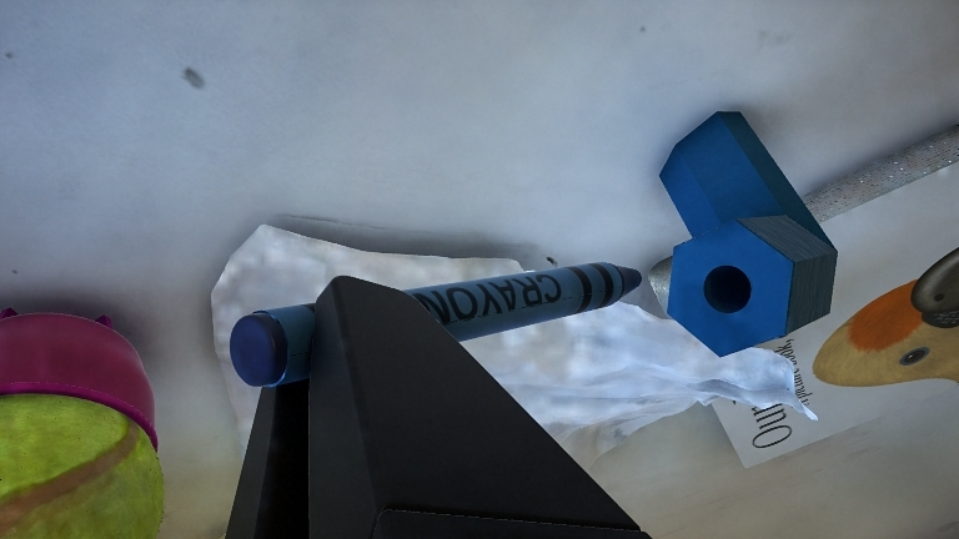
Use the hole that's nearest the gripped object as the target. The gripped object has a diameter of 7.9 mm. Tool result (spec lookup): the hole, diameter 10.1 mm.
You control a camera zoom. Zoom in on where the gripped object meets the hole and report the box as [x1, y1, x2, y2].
[530, 70, 860, 400]
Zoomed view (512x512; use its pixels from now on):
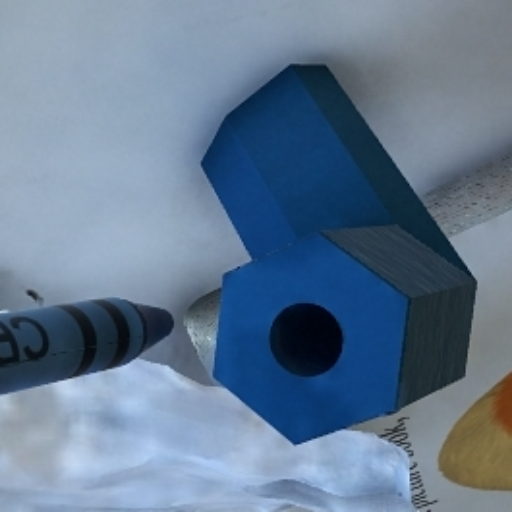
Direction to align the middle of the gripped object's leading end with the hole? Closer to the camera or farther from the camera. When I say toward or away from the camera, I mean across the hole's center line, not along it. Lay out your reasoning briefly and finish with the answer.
Leading end at [162, 322], hole at [305, 339]
Gap along the axis ≈ 29.2 mm
Pushed straight in, it lands at [254, 304]
Its miss has a component of 40.9 px farther from the camera
Scale that way ≈ 7.08 px/mm
Offset = 40.9 / 7.08 = 5.8 mm
Answer: closer
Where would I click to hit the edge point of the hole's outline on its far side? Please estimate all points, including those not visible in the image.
[270, 347]
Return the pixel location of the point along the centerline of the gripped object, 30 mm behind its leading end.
[27, 348]
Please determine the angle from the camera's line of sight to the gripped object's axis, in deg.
27°
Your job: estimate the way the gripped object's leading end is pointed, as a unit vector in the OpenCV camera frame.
[0.60, -0.08, 0.79]
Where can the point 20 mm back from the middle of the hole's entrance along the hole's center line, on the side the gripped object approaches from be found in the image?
[249, 355]
